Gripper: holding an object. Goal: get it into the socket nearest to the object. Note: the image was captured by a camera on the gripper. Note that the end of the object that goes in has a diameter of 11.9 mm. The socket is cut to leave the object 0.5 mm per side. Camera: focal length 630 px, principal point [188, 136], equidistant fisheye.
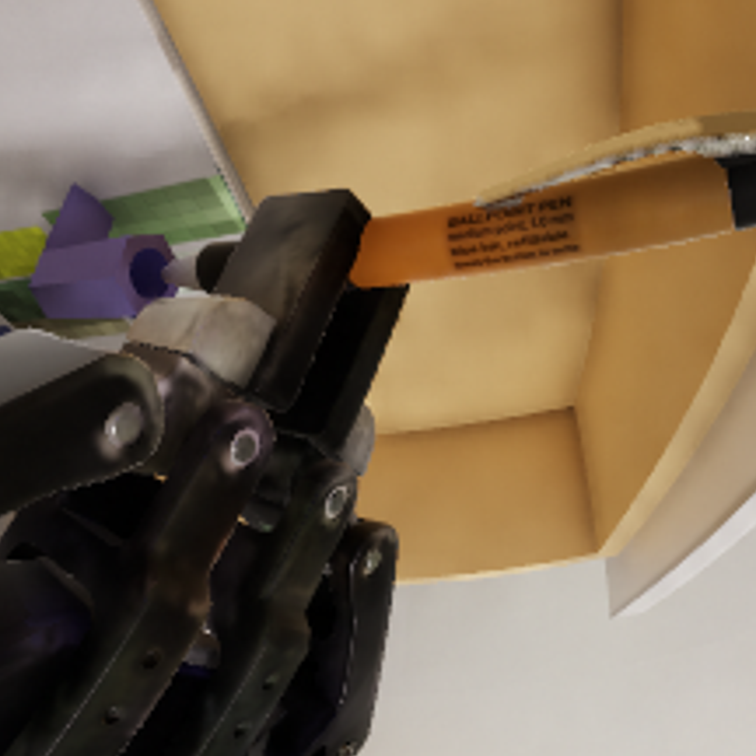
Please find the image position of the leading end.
[166, 274]
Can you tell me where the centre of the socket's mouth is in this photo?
[150, 274]
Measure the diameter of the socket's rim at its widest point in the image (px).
53
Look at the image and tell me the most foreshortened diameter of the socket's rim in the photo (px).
40
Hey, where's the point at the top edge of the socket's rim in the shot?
[147, 247]
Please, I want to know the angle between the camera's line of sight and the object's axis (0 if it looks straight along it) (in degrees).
38
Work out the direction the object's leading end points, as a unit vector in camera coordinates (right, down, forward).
[-0.64, 0.22, 0.74]
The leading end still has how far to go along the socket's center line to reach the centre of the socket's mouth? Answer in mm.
9.1 mm
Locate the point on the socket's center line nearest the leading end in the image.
[175, 271]
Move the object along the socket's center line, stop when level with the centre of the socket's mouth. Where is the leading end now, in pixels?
[142, 277]
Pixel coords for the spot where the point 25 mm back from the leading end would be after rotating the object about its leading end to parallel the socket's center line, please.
[248, 263]
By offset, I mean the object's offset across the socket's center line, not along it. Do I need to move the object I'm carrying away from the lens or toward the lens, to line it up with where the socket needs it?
I need to move it away from the lens.
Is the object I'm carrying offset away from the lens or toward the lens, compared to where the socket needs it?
It's offset toward the lens.
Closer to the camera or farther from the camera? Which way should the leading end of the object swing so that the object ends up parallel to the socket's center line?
closer
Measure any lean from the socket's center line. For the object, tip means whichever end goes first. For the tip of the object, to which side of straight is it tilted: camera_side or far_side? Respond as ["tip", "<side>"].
["tip", "far_side"]
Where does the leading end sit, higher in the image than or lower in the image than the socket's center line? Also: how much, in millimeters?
0.5 mm lower
